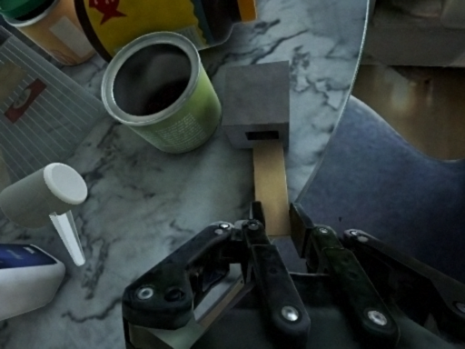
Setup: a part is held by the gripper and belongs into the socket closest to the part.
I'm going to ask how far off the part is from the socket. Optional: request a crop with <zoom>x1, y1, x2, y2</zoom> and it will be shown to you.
<zoom>200, 90, 350, 240</zoom>
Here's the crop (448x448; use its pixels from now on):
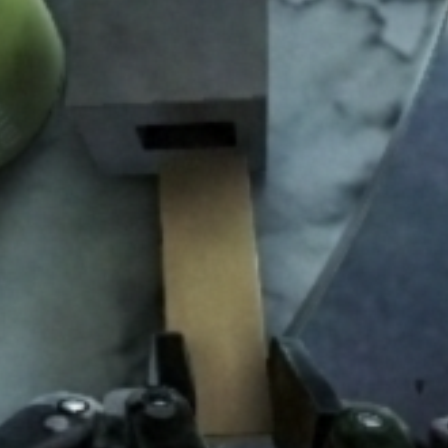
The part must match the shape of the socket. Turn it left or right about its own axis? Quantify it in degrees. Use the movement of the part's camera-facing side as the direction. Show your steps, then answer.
Across its leading end, its midline runs from (160, 174) to (245, 167)
Matched to the socket, that would run from (160, 175) to (245, 165)
So it's rolled about 3° right
Answer: left, 3 deg
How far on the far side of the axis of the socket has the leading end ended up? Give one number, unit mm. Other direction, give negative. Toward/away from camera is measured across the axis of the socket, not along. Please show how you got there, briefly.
Leading end at (202, 170), socket at (186, 136)
Gap along the axis ≈ 3.9 mm
Pushed straight in, it lands at (202, 158)
Its miss has a component of 21.4 px farther from the camera
Scale that way ≈ 1.49 px/mm
Offset = 21.4 / 1.49 = 14.4 mm
Answer: +14.4
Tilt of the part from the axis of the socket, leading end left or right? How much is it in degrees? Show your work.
Leading end at (202, 170)
50 mm back along its center line: (214, 339)
If it were straight, that would be at (198, 344)
The difference has a component of 15.5 px right
At about 3.84 px/mm, that's 15.5 / 3.84 = 4.0 mm
Its rear end leans asin(4.0 / 50) = 5° that way, so its leading end points left
Answer: left, 5 deg
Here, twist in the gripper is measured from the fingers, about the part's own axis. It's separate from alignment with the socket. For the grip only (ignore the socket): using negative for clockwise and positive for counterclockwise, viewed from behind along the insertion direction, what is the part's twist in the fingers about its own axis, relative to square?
11°
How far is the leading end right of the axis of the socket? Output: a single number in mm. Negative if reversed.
+4.7
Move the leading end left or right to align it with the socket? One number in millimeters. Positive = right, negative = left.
-4.7
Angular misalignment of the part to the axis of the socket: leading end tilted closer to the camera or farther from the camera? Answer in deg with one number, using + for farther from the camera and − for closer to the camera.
+7
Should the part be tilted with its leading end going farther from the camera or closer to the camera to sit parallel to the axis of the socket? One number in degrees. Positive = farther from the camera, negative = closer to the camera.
-7
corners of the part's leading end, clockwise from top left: (157, 162), (246, 153), (245, 179), (162, 186)
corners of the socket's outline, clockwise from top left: (133, 125), (234, 121), (236, 147), (143, 150)
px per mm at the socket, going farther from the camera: 1.6
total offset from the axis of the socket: 15.1 mm
